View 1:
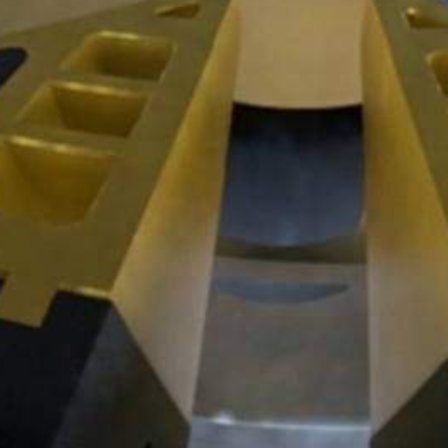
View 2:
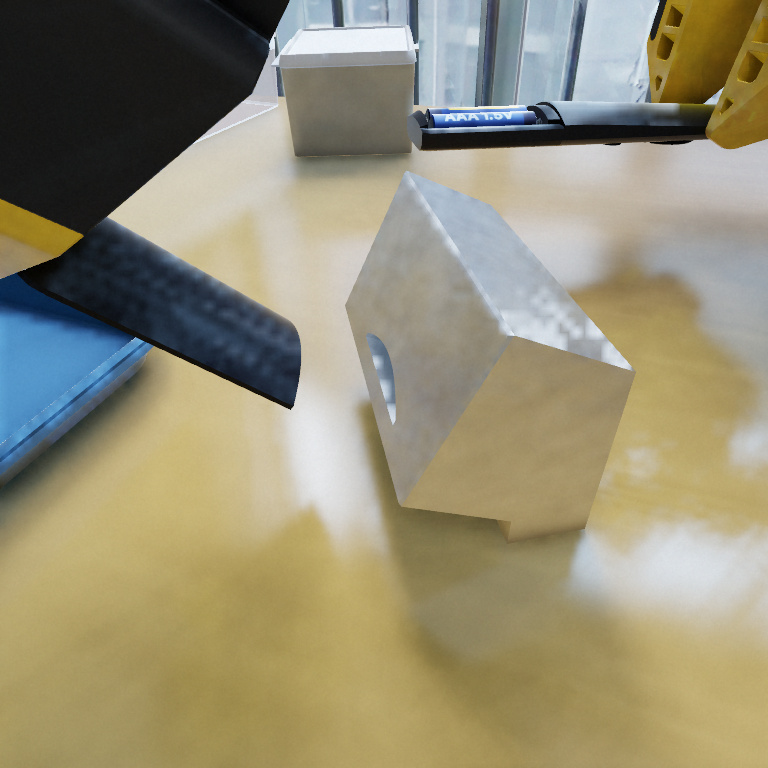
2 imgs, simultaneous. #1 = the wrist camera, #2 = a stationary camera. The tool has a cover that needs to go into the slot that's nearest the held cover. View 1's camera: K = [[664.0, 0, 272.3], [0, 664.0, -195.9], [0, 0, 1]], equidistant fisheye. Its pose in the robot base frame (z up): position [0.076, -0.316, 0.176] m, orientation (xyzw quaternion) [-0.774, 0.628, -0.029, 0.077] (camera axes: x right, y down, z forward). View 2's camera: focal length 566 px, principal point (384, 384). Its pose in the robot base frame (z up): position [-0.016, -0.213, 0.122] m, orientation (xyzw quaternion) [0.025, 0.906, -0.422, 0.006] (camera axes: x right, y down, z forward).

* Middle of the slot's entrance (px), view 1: (272, 292)
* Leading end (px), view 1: (274, 233)
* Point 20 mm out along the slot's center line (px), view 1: (274, 249)
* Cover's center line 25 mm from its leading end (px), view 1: (276, 190)
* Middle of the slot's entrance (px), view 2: (383, 366)
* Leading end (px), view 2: (293, 352)
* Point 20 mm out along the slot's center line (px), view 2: (310, 348)
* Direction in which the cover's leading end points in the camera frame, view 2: [0.75, 0.41, 0.52]
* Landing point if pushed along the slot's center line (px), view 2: (380, 373)
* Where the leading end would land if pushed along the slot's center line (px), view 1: (271, 285)
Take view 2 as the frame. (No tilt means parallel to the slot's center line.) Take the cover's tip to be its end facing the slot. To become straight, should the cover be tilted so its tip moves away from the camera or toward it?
It should be tilted so its tip moves toward the camera.
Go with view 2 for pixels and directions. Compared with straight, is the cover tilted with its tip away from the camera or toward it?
It's tilted with its tip away from the camera.
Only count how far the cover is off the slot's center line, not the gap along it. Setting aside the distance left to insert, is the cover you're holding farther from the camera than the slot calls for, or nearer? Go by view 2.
Farther
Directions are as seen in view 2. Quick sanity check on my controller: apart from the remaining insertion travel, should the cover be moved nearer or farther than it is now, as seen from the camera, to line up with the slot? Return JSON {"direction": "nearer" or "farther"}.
{"direction": "nearer"}
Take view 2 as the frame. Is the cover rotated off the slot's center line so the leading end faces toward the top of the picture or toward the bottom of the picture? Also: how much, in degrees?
14° down
